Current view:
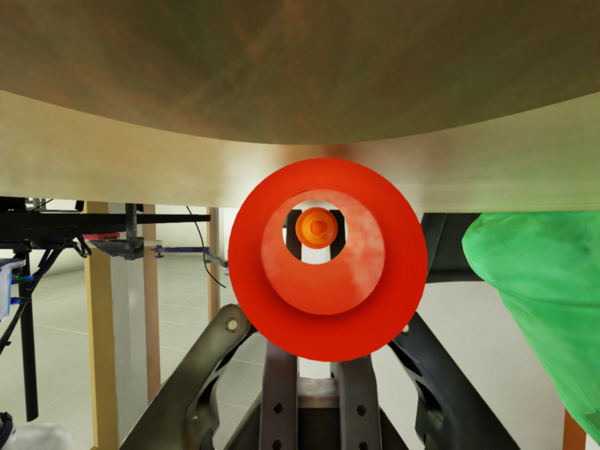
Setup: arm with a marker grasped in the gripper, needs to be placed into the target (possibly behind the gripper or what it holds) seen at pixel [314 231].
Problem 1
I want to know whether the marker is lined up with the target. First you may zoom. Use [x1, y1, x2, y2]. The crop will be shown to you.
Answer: [240, 140, 390, 290]
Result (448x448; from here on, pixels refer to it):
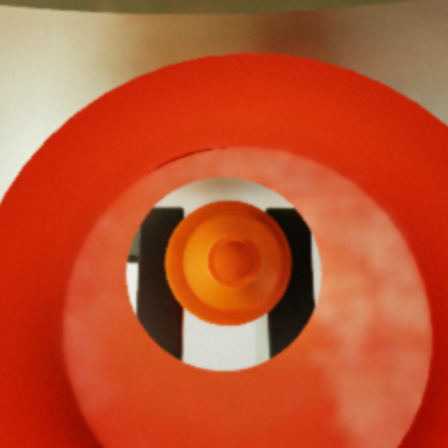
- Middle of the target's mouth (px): (223,274)
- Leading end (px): (236,260)
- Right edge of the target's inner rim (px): (321,274)
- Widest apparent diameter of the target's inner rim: 194 px
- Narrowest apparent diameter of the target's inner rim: 190 px
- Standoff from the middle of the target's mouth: 25.0 mm
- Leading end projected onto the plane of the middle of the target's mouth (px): (256,279)
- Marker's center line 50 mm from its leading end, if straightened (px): (223,246)
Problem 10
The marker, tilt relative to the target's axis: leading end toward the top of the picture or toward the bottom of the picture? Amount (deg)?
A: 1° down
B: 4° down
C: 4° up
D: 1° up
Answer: C
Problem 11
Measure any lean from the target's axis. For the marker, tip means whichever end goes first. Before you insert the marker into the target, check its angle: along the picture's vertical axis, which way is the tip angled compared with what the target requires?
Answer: Up
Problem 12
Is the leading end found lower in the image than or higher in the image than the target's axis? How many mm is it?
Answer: Lower, 0.3 mm
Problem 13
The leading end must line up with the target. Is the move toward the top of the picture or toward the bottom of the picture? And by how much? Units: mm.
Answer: Up, 0.3 mm
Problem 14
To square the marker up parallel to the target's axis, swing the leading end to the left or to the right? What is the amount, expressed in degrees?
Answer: Left, 1°
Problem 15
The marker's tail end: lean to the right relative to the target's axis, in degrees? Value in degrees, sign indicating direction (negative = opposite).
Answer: -1
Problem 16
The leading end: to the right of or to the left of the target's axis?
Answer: Right
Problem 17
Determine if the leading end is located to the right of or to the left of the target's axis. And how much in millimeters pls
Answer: Right, 2.1 mm
